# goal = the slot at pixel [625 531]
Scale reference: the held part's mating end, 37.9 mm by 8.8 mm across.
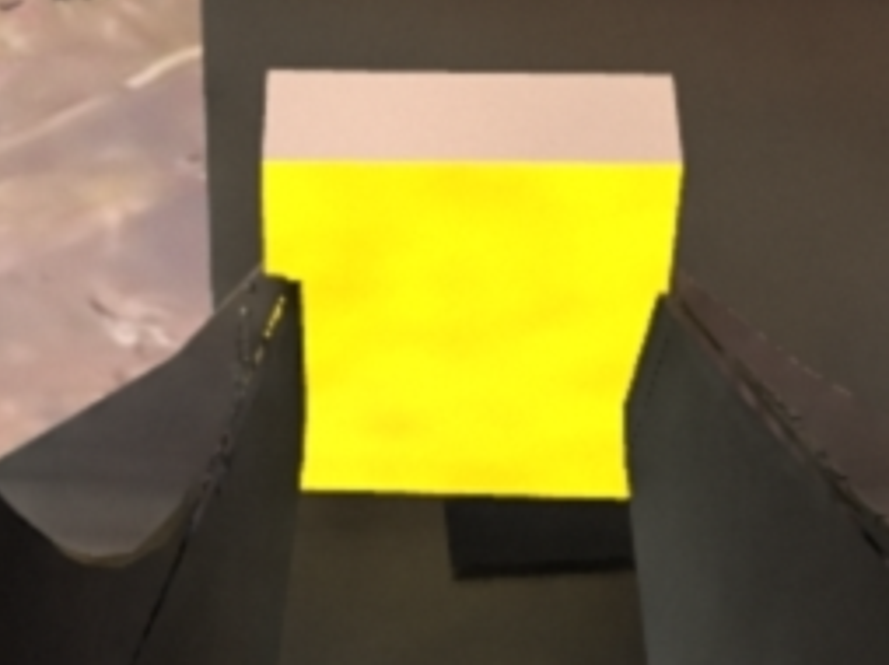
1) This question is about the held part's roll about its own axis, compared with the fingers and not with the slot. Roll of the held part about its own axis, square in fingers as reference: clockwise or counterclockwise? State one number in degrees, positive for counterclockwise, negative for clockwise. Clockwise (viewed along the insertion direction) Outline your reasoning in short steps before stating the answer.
Across its leading end, its midline runs from [272, 448] to [639, 460]
Square in the fingers, that would run from [272, 443] to [640, 465]
So it's rolled about 2° counterclockwise
=> 2
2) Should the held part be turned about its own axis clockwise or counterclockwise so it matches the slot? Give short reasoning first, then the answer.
Across its leading end, its midline runs from [272, 448] to [639, 460]
Matched to the slot, that would run from [272, 463] to [637, 446]
So it's rolled about 5° clockwise
=> Counterclockwise
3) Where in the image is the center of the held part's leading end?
[458, 454]
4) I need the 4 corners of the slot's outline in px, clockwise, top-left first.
[442, 499], [788, 484], [806, 562], [452, 581]
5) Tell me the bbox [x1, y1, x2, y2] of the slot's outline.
[442, 484, 806, 581]
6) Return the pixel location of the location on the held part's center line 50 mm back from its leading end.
[522, 136]
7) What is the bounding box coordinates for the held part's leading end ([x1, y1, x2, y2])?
[270, 411, 643, 498]
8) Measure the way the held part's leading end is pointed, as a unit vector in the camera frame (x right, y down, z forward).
[-0.13, 0.53, 0.84]
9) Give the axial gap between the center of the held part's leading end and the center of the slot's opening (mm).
8.8 mm
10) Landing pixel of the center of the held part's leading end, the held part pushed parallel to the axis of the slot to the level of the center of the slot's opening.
[449, 495]
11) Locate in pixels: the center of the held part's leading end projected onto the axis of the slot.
[643, 491]
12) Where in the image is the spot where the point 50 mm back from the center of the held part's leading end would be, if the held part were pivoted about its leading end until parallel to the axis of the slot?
[534, 135]
